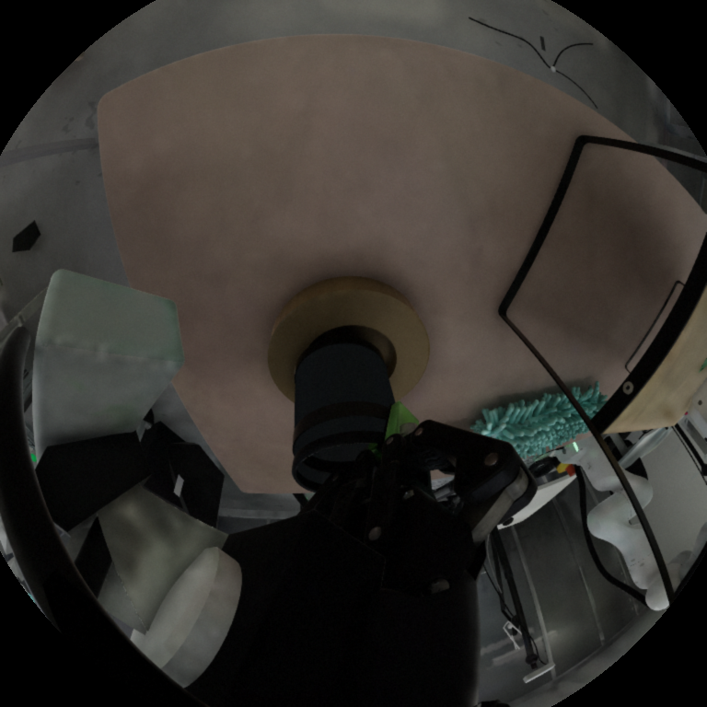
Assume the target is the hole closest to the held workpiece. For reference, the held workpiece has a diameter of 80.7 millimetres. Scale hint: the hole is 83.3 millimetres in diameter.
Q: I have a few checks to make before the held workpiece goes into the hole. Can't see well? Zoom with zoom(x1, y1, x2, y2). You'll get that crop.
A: zoom(200, 280, 440, 520)
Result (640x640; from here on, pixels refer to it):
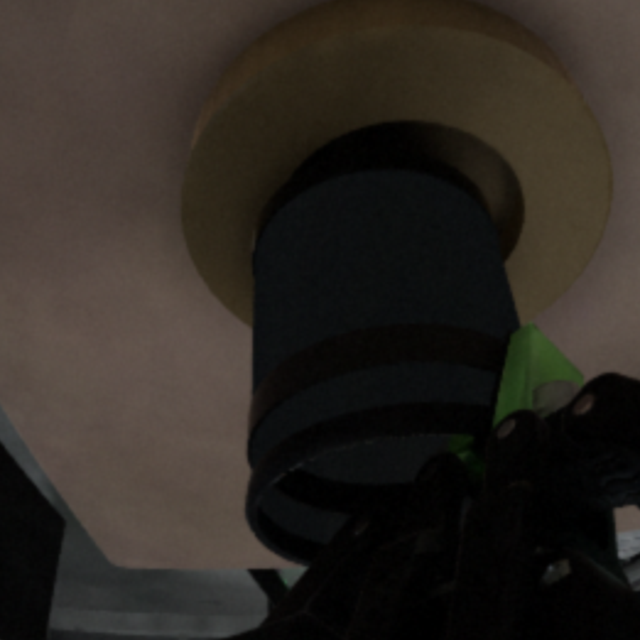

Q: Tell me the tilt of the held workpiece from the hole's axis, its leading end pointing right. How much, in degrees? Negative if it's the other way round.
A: -1.0

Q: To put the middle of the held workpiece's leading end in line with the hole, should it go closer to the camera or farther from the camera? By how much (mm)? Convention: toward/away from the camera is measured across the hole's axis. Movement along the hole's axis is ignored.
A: Closer, 3.4 mm

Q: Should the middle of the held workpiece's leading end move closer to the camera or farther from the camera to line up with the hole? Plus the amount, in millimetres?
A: Closer, 3.4 mm

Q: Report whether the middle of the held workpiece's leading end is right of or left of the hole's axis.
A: Left

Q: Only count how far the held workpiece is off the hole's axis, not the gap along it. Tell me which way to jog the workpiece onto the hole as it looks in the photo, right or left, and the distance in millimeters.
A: Right, 9.4 millimeters

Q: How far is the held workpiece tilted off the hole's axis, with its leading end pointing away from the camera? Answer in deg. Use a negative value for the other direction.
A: -1.1

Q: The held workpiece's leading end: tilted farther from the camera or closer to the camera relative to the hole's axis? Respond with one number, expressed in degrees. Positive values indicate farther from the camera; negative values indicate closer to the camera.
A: -1.1

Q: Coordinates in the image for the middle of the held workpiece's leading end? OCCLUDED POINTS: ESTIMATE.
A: [374, 246]

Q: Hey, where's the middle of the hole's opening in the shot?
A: [401, 227]

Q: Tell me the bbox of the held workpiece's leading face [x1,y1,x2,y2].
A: [251, 146, 495, 326]

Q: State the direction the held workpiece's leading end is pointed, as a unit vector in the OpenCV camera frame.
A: [-0.12, -0.63, 0.77]

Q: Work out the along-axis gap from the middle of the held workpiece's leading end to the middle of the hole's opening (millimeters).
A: 4.2 mm

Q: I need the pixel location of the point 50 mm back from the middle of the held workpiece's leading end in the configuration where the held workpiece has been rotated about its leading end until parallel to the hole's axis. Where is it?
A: [386, 364]

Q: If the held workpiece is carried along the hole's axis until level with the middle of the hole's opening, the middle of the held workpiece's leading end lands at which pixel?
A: [374, 237]

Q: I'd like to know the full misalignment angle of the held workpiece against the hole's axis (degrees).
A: 1.5 deg
